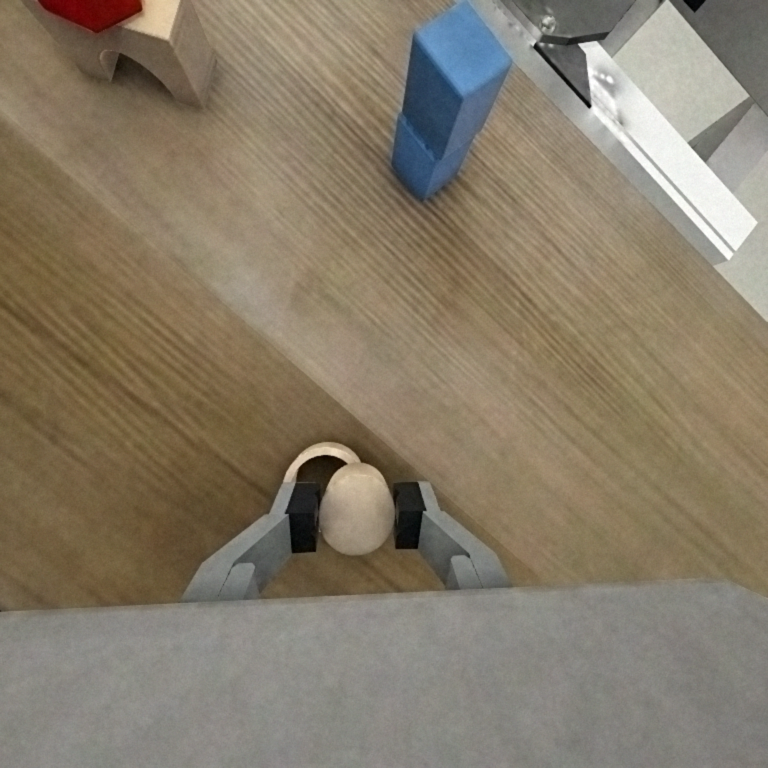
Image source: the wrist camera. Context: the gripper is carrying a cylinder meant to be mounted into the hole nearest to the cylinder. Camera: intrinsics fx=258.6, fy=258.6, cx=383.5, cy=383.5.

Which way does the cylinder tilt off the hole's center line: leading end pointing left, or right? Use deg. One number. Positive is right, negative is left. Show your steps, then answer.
Leading end at (357, 493)
20 mm back along its center line: (357, 506)
If it were straight, that would be at (357, 512)
The difference has a component of 1.0 px left
At about 2.45 px/mm, that's 1.0 / 2.45 = 0.4 mm
Its rear end leans asin(0.4 / 20) = 1° that way, so its leading end points right
Final answer: 1
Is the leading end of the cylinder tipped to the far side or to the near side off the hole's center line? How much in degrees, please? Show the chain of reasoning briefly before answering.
Leading end at (357, 493)
20 mm back along its center line: (357, 506)
If it were straight, that would be at (357, 512)
The difference has a component of 5.0 px to the near side
At about 2.5 px/mm, that's 5.0 / 2.5 = 2.0 mm
Its rear end leans asin(2.0 / 20) = 6° that way, so its leading end points to the far side
Final answer: far side, 6°
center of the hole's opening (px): (324, 489)
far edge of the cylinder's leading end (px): (352, 524)
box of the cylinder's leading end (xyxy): [326, 462, 387, 525]
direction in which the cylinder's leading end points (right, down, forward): [-0.10, 0.13, 0.99]
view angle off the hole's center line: 21°
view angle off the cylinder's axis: 15°
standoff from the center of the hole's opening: 2.3 mm
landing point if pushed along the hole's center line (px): (357, 491)
